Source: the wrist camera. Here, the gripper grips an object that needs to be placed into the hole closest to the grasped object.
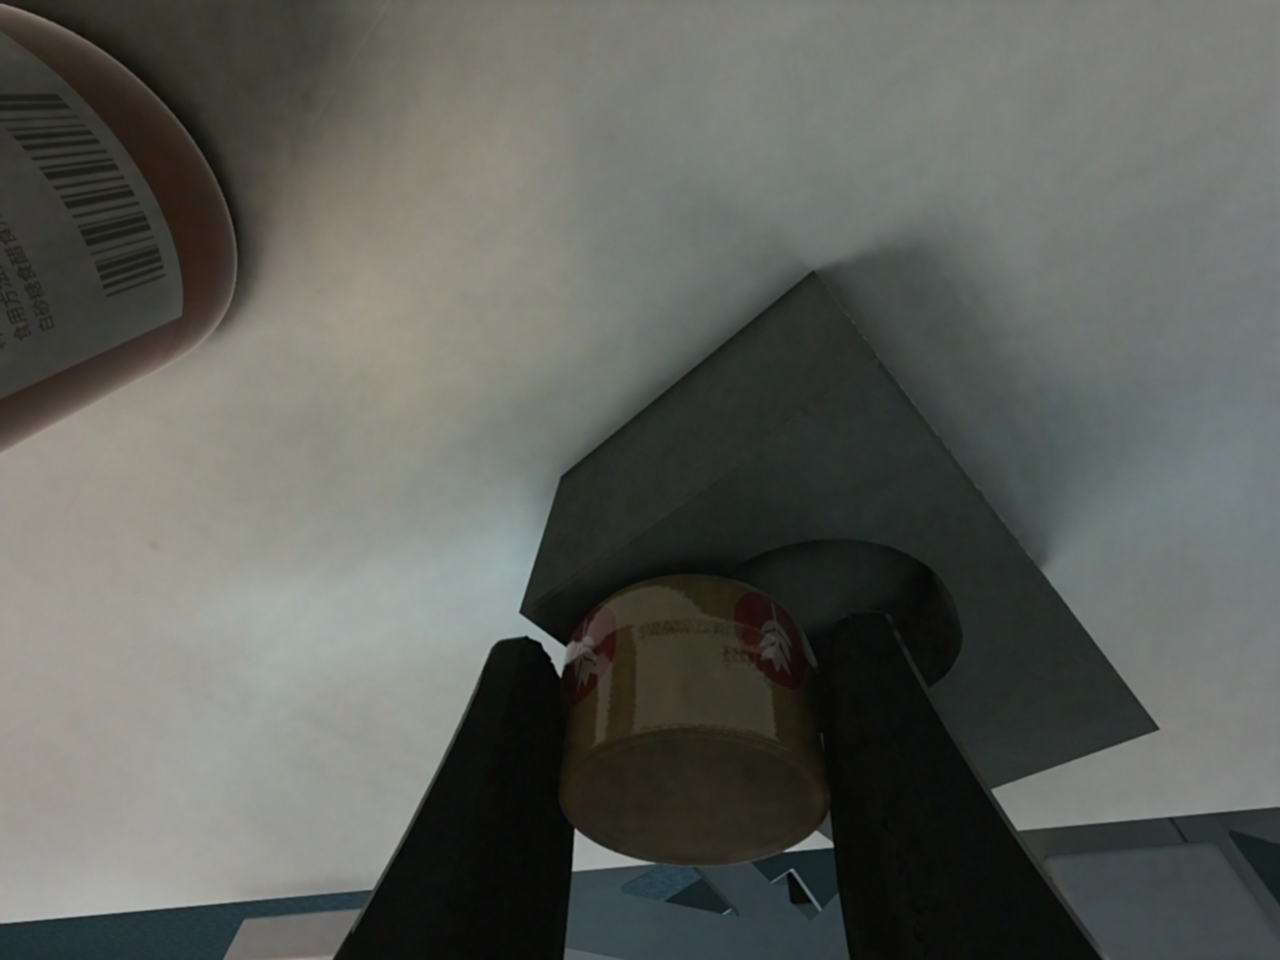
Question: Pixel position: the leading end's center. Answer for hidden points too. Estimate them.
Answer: (688, 660)

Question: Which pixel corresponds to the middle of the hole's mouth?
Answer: (816, 648)

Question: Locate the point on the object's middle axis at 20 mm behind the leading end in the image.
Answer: (692, 796)

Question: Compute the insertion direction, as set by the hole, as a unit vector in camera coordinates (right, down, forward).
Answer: [0.06, -0.54, 0.84]

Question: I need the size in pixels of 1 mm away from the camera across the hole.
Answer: 4.7

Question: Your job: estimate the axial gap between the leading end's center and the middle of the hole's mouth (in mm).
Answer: 1 mm

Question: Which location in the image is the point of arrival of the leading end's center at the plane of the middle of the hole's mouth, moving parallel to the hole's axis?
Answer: (688, 652)

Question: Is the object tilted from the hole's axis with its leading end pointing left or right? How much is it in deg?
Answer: 0°

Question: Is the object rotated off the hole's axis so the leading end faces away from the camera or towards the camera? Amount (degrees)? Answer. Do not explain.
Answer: towards, 2°
